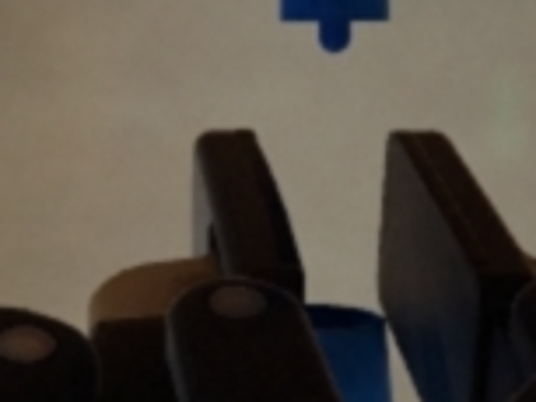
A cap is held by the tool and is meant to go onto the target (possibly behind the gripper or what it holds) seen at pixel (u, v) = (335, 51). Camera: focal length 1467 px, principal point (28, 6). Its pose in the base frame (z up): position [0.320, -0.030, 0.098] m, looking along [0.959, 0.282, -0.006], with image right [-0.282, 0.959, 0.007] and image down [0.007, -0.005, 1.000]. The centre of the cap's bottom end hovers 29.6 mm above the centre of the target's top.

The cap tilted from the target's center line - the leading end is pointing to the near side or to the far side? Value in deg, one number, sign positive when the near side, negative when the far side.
0.3
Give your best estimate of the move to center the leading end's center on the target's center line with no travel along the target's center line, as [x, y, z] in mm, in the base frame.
[2.4, 3.5, 0.0]
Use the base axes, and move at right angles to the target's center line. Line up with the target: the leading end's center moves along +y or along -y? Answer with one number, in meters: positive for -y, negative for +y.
-0.0035
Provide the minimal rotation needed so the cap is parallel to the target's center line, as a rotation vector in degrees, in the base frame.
[0, 0, 0]
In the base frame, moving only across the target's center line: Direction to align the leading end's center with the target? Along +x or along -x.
+x
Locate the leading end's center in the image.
(319, 316)
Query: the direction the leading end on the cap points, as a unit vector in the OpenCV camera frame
[-0.01, -1.00, 0.00]
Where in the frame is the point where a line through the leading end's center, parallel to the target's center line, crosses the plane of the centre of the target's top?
(317, 52)
